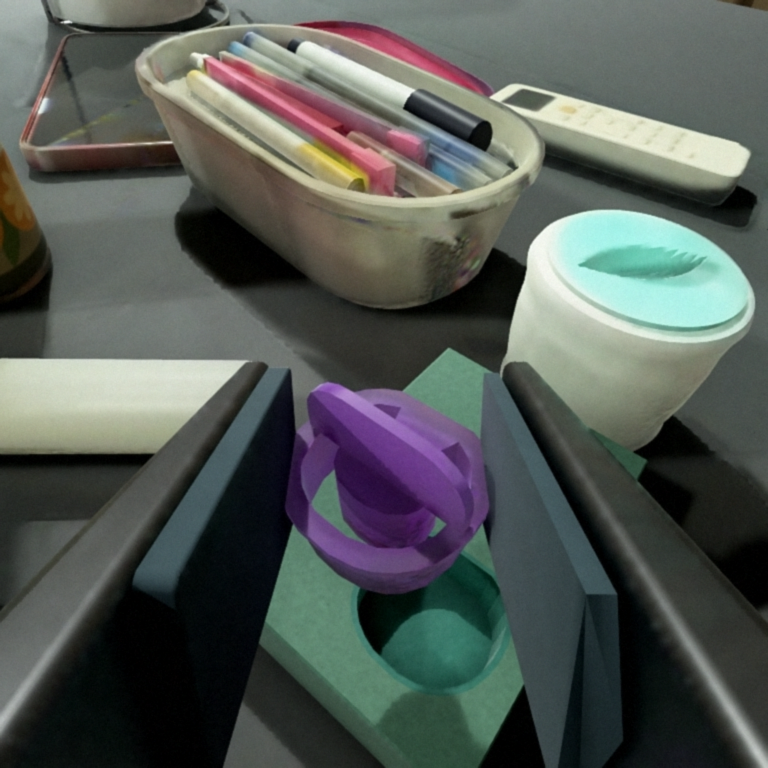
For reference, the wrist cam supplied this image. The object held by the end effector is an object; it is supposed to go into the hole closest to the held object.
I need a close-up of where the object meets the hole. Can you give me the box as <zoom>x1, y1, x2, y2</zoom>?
<zoom>60, 318, 510, 768</zoom>
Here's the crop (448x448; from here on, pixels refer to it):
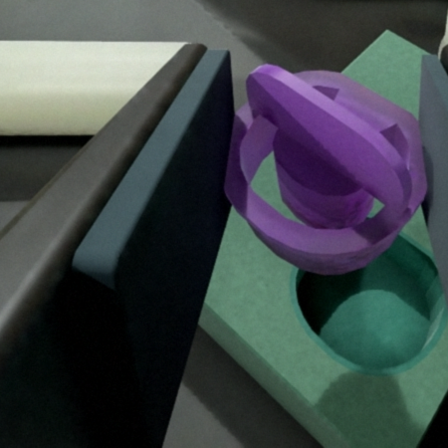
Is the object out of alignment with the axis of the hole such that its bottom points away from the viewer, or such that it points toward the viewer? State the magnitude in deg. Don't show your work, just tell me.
1° away
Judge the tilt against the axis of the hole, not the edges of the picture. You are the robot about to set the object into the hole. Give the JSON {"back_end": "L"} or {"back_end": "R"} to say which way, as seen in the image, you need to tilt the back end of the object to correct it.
{"back_end": "R"}
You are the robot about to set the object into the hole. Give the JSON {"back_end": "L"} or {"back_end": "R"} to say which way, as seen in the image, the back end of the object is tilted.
{"back_end": "L"}
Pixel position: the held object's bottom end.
(325, 190)
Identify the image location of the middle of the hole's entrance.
(370, 285)
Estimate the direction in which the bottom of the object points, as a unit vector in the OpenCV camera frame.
[0.01, 0.66, 0.75]
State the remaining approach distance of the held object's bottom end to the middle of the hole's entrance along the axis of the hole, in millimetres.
35.7 mm
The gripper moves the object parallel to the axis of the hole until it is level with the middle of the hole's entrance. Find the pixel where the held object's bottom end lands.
(313, 276)
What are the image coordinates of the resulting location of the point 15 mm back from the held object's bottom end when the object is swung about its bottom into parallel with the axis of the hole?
(333, 135)
